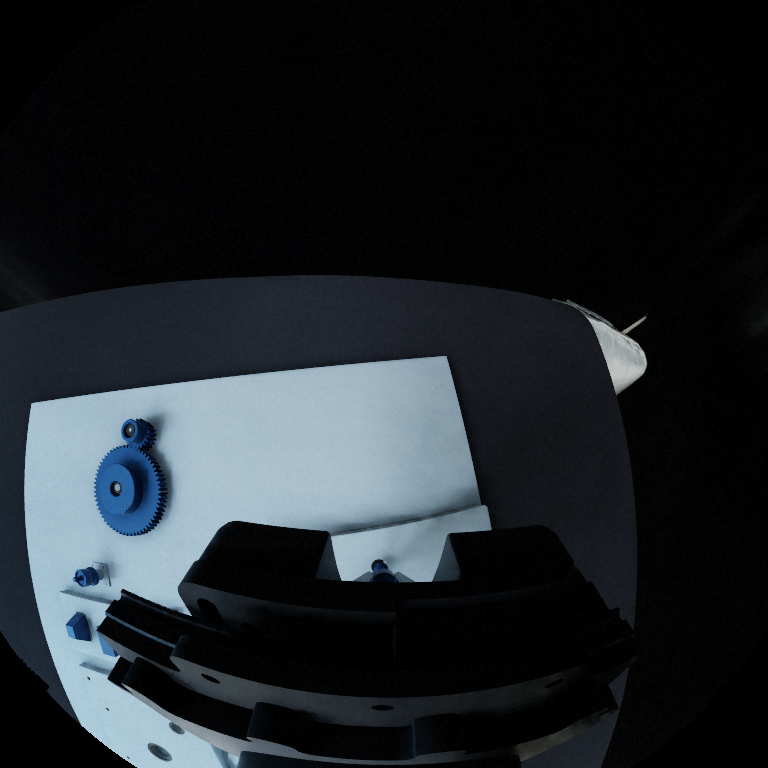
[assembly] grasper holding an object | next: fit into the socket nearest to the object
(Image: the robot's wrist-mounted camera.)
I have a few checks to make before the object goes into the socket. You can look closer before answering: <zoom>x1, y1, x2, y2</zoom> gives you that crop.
<zoom>330, 530, 430, 630</zoom>
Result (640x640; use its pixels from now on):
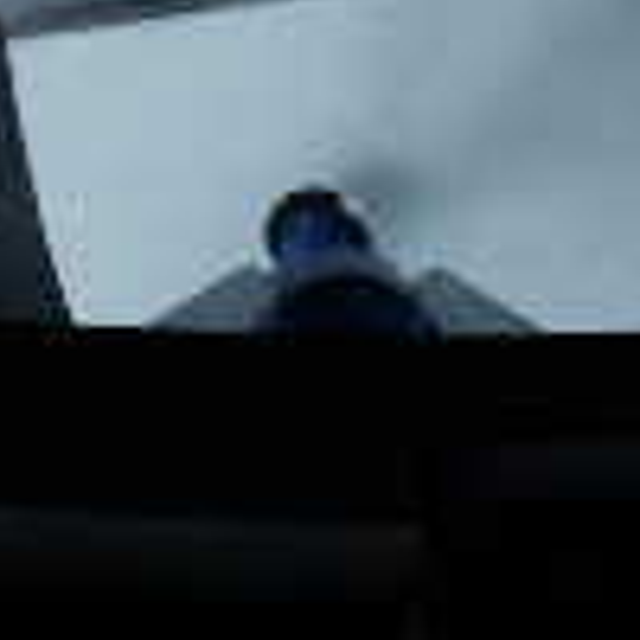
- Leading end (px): [326, 247]
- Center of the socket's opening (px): [315, 233]
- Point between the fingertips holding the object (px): [335, 308]
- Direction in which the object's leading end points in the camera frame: [-0.06, 0.29, 0.95]

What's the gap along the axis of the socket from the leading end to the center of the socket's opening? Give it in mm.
Can't tell exactly from nearly end-on: about 0 to 11 mm. A side view would help.
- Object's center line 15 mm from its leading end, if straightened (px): [353, 282]
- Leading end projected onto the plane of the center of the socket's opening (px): [317, 235]

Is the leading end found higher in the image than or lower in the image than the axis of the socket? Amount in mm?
0.2 mm lower

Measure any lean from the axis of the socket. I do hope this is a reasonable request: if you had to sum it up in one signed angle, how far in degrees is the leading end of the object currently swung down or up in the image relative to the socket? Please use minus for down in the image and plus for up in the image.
+5°

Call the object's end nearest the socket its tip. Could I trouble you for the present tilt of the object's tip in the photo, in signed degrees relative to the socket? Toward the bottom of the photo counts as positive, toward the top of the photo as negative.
-5°
